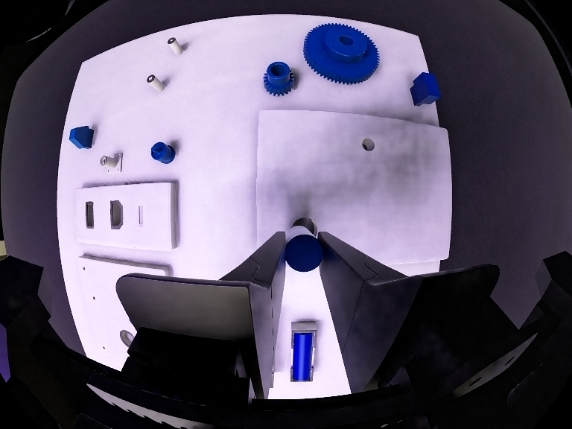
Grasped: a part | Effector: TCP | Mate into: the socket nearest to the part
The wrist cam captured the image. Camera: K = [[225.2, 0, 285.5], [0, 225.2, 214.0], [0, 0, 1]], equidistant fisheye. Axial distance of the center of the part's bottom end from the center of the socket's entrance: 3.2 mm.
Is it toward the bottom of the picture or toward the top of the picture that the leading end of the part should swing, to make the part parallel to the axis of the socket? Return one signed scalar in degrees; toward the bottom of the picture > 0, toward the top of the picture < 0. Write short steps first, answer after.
Leading end at [298, 238]
30 mm back along its center line: [301, 246]
If it were straight, that would be at [302, 247]
The difference has a component of 1.2 px toward the top of the picture
At about 1.98 px/mm, that's 1.2 / 1.98 = 0.6 mm
Its back end leans asin(0.6 / 30) = 1° that way, so its leading end points toward the bottom of the picture
Final answer: -1
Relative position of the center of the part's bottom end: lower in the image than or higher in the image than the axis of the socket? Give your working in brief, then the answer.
Leading end at [298, 238], socket at [304, 230]
Gap along the axis ≈ 3.2 mm
Pushed straight in, it lands at [298, 237]
Its miss has a component of 6.8 px toward the bottom of the picture
Scale that way ≈ 1.55 px/mm
Offset = 6.8 / 1.55 = 4.4 mm
Final answer: lower
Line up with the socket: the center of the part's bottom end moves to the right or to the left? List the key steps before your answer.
Leading end at [298, 238], socket at [304, 230]
Gap along the axis ≈ 3.2 mm
Pushed straight in, it lands at [298, 237]
Its miss has a component of 6.1 px to the left
Scale that way ≈ 1.56 px/mm
Offset = 6.1 / 1.56 = 3.9 mm
Final answer: right
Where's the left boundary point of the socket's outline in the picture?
[291, 230]
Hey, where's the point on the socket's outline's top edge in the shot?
[304, 217]
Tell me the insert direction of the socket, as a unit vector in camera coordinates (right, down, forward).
[-0.01, -0.04, 1.00]
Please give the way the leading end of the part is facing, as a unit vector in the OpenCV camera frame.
[0.01, -0.02, 1.00]
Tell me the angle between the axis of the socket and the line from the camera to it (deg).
8
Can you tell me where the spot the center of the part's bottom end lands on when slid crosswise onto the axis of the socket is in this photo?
[304, 231]
